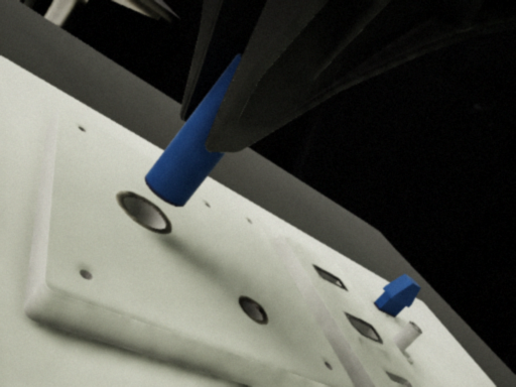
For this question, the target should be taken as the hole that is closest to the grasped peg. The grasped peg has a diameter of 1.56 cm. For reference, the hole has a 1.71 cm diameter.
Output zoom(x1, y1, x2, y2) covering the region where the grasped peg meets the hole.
zoom(60, 60, 250, 250)
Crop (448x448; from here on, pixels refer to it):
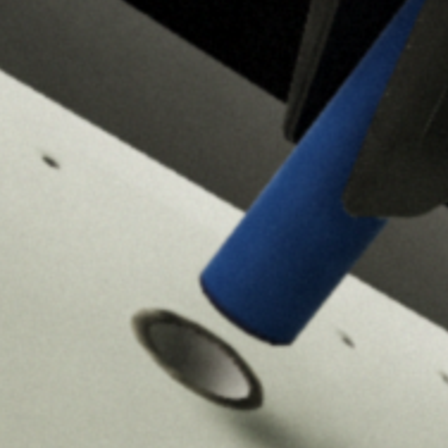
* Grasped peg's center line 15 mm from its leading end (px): [310, 226]
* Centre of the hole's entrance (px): [201, 358]
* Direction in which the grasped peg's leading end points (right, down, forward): [-0.62, 0.75, 0.22]
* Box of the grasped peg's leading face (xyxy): [196, 273, 292, 348]
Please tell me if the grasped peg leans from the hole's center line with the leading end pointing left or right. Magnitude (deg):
0°
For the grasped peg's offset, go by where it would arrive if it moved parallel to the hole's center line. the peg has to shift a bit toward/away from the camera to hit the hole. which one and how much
away, 7 mm
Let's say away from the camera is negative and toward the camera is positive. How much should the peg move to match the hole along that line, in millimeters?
-7 mm
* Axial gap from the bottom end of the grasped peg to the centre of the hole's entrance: 12 mm
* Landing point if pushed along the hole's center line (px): [194, 376]
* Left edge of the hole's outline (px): [152, 322]
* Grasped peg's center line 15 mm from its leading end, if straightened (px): [309, 226]
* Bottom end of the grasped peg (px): [245, 310]
